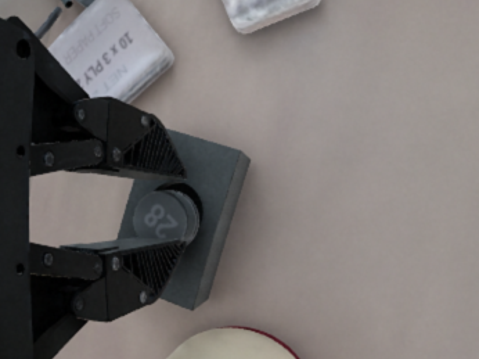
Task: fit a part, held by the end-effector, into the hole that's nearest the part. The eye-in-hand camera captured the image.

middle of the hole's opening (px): [173, 211]
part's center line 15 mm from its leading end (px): [160, 221]
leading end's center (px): [171, 220]
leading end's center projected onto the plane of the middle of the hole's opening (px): [174, 220]
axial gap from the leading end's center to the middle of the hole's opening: 3.9 mm

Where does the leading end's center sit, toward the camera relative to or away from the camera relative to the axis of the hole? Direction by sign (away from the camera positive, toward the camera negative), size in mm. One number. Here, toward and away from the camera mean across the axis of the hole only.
-0.3

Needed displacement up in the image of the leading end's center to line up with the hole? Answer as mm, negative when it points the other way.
4.3

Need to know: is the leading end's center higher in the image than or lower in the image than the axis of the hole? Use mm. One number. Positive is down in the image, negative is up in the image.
4.3

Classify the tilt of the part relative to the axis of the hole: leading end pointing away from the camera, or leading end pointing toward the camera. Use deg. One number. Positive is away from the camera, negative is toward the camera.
-1

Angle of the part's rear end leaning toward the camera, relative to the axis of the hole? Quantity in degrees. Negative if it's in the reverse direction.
-1
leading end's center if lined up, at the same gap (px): [171, 211]
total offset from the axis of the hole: 4.4 mm
